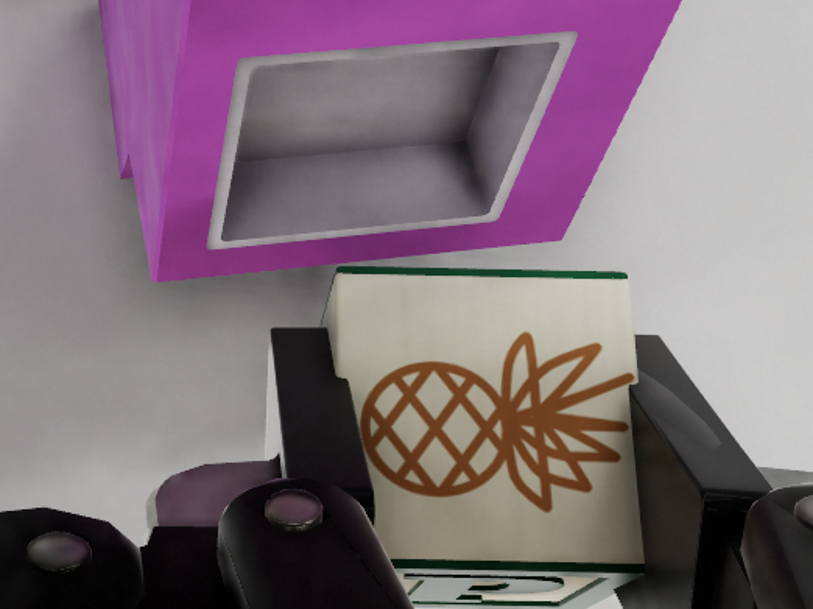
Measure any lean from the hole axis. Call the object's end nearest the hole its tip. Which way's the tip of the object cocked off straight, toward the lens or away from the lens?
Toward
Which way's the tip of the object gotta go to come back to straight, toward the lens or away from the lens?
Away
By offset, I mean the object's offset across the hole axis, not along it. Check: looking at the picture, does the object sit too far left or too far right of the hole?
Too far right
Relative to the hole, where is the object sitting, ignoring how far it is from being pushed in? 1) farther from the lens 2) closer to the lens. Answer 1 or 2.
1
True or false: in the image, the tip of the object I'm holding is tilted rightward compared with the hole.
True
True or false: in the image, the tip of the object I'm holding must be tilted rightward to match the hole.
False
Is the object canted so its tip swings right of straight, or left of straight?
Right
